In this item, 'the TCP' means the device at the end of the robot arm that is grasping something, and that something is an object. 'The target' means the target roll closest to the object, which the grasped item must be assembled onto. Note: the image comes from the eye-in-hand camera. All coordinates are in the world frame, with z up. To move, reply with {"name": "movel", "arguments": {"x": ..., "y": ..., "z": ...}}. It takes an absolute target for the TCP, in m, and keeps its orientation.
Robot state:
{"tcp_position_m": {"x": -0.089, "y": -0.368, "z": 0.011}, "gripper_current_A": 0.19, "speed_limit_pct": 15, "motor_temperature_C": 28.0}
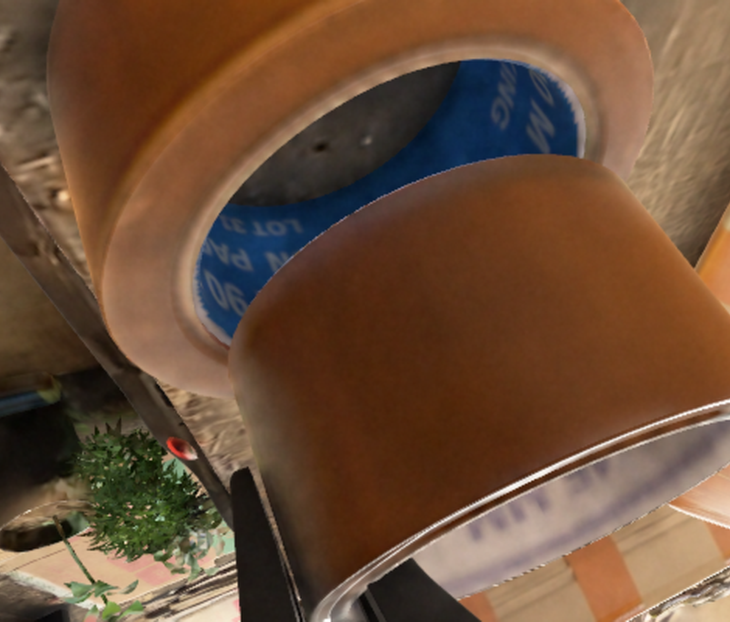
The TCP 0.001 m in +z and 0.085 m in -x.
{"name": "movel", "arguments": {"x": -0.174, "y": -0.368, "z": 0.012}}
